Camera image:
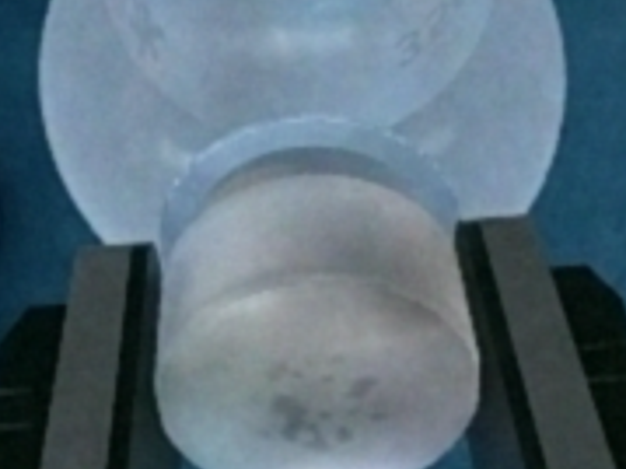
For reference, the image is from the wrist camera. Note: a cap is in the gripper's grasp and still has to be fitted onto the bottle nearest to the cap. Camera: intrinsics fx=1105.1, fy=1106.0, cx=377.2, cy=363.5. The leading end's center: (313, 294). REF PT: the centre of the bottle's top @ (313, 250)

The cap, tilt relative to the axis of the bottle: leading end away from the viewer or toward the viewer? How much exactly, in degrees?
toward, 1°

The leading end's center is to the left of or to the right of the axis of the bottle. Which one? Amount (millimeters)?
left, 0.2 mm

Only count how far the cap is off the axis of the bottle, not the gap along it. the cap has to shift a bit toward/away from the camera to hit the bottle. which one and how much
toward, 2.0 mm

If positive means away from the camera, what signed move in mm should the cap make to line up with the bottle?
-2.0 mm

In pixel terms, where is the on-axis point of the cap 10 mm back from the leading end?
(318, 366)

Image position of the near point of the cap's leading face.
(307, 172)

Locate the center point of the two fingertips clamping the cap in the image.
(315, 344)

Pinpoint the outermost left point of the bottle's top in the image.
(159, 255)

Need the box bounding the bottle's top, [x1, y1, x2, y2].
[158, 118, 464, 358]

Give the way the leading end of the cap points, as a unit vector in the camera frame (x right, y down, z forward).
[-0.09, -0.72, 0.69]

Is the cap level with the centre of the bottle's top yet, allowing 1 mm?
no

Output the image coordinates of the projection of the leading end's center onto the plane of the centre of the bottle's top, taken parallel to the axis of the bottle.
(311, 265)

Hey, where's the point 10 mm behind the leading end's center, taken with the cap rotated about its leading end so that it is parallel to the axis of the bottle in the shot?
(316, 365)

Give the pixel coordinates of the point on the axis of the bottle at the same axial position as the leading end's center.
(314, 279)
